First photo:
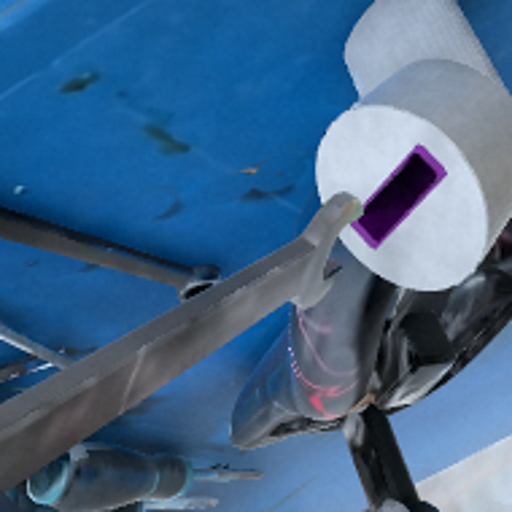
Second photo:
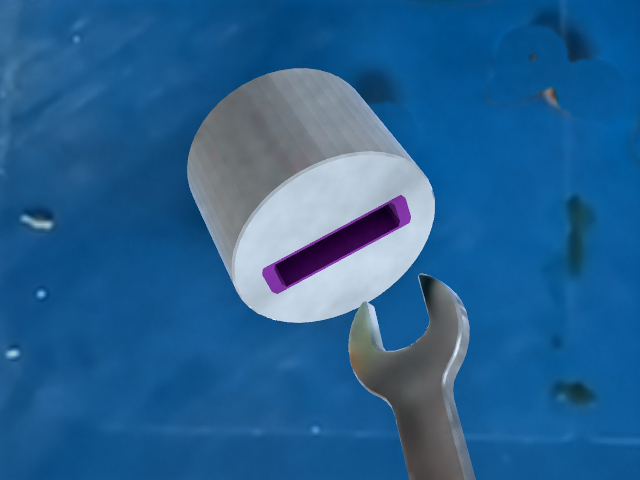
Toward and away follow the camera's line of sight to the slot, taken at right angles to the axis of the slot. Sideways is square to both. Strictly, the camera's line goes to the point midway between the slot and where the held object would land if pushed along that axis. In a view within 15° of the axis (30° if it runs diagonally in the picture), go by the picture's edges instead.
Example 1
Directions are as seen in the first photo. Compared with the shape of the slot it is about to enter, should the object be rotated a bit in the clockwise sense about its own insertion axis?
Yes

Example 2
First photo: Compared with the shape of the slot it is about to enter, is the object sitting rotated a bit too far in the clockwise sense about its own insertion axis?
No

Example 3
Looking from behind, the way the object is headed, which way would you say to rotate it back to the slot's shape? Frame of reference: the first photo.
Clockwise.

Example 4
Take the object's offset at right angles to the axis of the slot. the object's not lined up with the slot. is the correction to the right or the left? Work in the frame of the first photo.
to the right

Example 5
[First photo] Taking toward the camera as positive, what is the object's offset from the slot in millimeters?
-5.9 mm

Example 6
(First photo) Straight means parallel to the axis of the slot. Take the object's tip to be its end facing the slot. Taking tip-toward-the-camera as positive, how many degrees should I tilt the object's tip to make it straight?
16 degrees

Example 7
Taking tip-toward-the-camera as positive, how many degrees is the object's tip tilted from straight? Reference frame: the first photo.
-16 degrees
